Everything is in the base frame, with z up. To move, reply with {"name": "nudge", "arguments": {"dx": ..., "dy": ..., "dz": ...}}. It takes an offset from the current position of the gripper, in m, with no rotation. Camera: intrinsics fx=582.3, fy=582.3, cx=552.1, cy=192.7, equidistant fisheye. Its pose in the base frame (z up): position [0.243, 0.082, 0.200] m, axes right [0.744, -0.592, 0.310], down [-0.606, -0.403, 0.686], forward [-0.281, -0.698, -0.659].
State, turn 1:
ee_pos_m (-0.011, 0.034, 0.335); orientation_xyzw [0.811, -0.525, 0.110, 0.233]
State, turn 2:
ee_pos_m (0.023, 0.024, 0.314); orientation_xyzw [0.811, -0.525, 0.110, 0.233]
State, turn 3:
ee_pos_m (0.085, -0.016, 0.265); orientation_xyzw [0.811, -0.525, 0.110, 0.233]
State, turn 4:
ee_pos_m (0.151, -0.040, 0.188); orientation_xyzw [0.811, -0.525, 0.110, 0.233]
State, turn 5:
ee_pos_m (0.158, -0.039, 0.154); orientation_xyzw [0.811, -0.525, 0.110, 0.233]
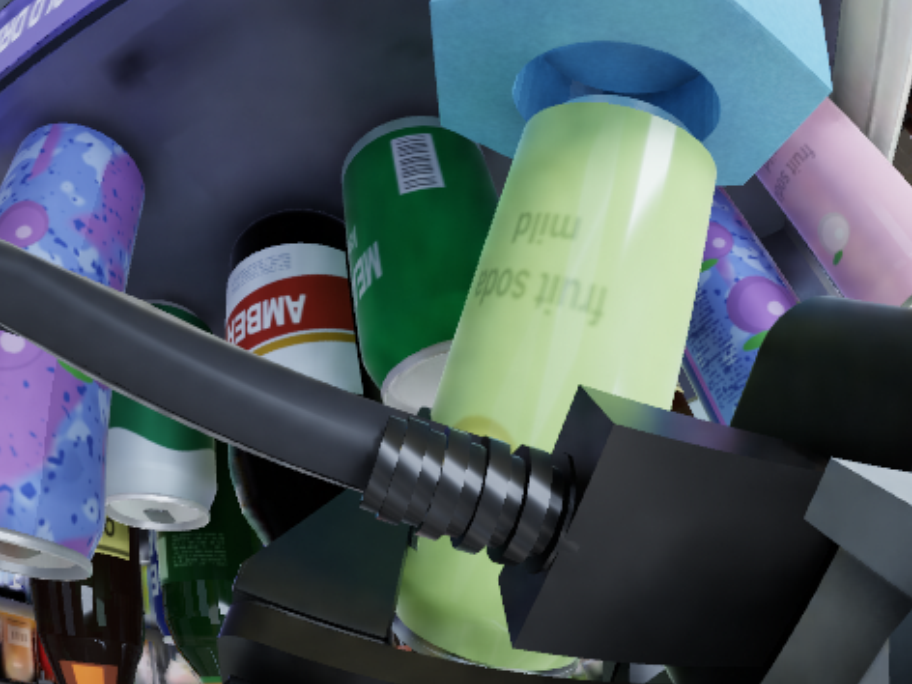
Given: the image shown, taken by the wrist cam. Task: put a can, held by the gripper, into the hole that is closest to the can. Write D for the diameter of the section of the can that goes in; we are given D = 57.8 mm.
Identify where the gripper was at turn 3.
(0.085, -0.016, 0.265)
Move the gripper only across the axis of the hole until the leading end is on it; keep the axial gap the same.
{"name": "nudge", "arguments": {"dx": 0.003, "dy": 0.011, "dz": 0.002}}
